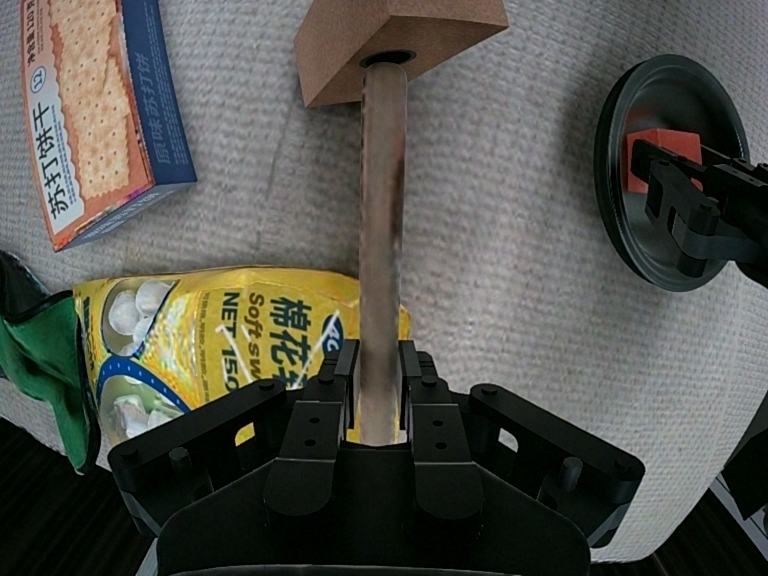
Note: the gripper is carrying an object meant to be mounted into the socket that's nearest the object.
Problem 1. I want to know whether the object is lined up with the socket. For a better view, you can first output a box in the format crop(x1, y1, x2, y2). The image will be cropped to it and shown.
crop(280, 0, 530, 250)
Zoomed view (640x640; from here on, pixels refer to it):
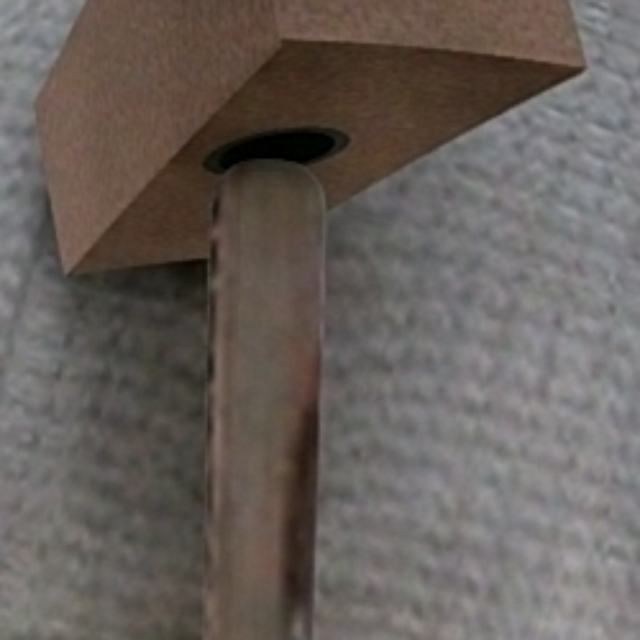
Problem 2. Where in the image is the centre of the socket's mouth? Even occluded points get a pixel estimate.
(276, 152)
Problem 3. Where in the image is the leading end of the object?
(269, 170)
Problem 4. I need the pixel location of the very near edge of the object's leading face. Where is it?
(266, 156)
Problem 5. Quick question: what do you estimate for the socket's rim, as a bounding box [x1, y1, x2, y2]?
[217, 131, 335, 171]
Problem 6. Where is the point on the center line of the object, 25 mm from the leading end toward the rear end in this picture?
(265, 330)
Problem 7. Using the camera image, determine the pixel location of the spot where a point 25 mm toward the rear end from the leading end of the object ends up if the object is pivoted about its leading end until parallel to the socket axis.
(300, 328)
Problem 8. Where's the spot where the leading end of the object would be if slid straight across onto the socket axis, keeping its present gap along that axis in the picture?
(279, 167)
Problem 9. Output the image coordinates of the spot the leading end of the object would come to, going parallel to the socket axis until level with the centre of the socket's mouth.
(266, 155)
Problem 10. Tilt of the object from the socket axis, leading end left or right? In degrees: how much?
12° right
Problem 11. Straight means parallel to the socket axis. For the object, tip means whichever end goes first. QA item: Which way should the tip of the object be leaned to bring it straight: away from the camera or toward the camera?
The tip should be leaned 2° toward the camera.
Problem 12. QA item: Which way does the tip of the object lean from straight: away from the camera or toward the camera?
The tip leans 2° away from the camera.
